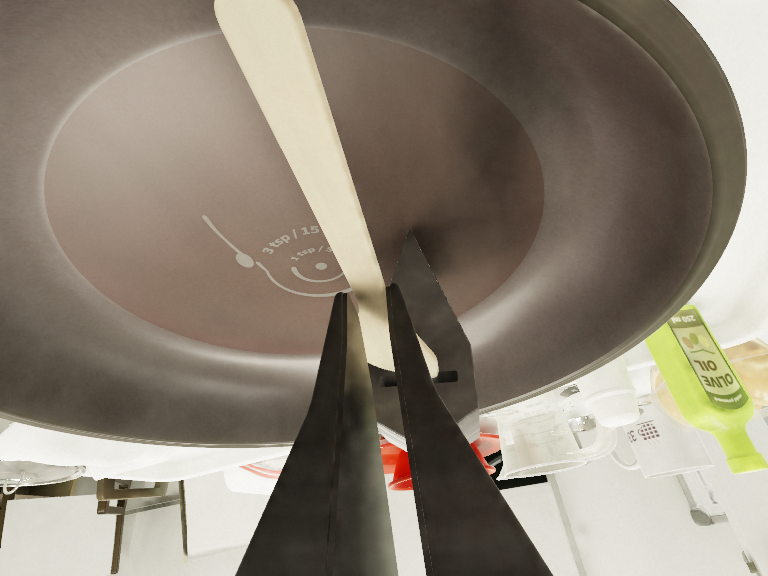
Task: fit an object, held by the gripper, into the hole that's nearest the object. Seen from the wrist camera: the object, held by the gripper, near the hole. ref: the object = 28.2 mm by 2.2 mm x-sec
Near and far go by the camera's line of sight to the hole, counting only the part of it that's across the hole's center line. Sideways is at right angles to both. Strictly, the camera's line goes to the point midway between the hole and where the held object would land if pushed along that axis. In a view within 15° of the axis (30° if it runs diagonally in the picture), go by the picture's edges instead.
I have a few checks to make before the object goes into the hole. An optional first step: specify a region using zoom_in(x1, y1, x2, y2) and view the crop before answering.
zoom_in(320, 210, 560, 450)
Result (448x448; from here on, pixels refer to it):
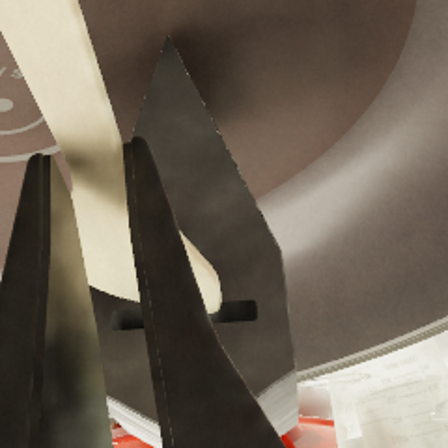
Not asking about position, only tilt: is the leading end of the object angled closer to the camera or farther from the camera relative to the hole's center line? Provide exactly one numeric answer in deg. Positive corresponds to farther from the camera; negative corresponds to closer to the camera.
2.4
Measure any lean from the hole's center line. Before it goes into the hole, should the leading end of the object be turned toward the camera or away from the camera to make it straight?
toward
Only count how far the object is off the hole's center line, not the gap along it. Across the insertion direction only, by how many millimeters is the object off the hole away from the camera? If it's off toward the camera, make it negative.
+2 mm
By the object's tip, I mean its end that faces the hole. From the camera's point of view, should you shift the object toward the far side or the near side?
The near side
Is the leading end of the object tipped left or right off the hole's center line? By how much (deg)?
1.2° left
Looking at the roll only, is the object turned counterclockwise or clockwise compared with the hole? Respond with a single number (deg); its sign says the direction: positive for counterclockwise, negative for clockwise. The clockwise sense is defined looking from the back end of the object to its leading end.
-17.4
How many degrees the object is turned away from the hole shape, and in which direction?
17.4° clockwise
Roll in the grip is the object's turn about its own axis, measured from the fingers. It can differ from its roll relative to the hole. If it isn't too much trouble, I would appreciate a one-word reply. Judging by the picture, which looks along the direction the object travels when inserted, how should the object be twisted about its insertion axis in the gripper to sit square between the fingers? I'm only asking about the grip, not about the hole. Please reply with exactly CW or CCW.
CCW
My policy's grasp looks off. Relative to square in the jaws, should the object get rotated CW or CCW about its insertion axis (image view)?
CCW
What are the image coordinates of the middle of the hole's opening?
[183, 315]
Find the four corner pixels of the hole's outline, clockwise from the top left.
[110, 310], [256, 299], [258, 320], [110, 331]
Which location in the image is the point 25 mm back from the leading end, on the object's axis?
[134, 254]
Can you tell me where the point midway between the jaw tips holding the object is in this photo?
[100, 170]
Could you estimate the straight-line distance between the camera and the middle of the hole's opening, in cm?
16.3 cm
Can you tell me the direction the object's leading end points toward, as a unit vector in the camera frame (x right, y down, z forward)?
[0.16, 0.48, 0.86]
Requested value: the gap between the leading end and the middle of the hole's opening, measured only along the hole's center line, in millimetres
9
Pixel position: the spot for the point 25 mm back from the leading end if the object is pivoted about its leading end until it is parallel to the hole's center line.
[129, 250]
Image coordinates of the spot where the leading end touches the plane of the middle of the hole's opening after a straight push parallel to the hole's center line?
[160, 314]
